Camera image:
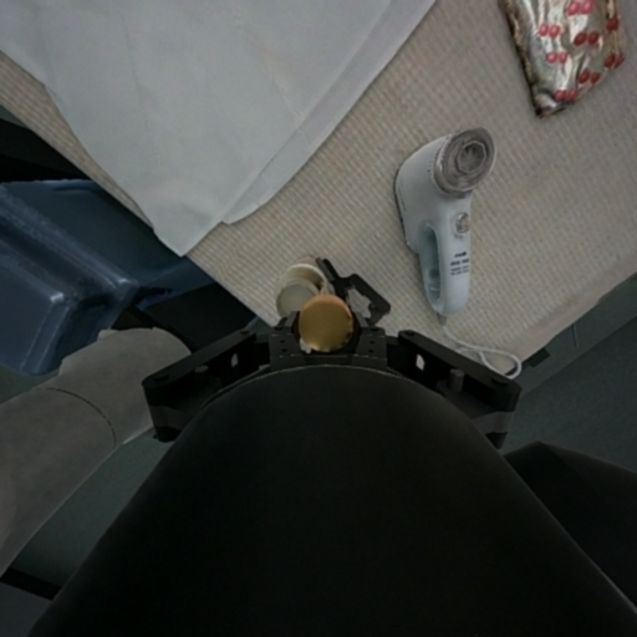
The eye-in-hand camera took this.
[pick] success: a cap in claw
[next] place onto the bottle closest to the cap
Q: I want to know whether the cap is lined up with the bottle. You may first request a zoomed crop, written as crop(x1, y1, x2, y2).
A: crop(230, 240, 410, 420)
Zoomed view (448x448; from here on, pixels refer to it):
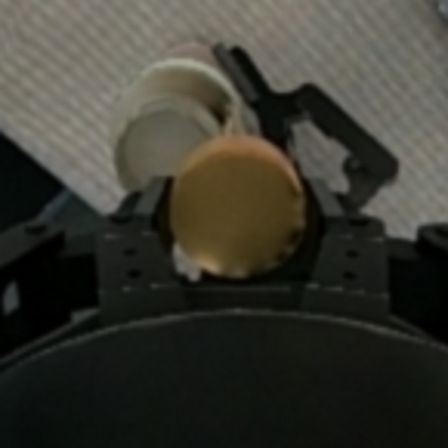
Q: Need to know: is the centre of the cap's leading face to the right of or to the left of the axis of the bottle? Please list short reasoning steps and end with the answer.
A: Leading end at (236,196), bottle at (166,162)
Gap along the axis ≈ 6.3 mm
Pushed straight on, it lands at (236,190)
Its miss has a component of 74.0 px right
Scale that way ≈ 3.03 px/mm
Offset = 74.0 / 3.03 = 24.4 mm
=> Right
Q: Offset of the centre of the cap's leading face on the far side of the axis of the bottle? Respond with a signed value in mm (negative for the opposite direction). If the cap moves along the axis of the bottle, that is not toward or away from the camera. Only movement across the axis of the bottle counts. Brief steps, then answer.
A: Leading end at (236,196), bottle at (166,162)
Gap along the axis ≈ 6.3 mm
Pushed straight on, it lands at (236,190)
Its miss has a component of 15.6 px to the far side
Scale that way ≈ 2.9 px/mm
Offset = 15.6 / 2.9 = 5.4 mm
=> 5.4
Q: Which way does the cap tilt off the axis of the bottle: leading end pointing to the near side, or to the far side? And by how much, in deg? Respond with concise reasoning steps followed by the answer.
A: Leading end at (236,196)
10 mm back along its center line: (237,206)
If it were straight, that would be at (237,207)
The difference has a component of 0.4 px to the near side
At about 3.1 px/mm, that's 0.4 / 3.1 = 0.1 mm
Its back end leans asin(0.1 / 10) = 1° that way, so its leading end points to the far side
=> Far side, 1°
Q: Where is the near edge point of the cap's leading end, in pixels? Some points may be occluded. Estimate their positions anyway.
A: (248,135)
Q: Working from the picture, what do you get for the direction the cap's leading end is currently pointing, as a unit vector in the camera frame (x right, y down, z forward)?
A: [0.02, -0.31, 0.95]
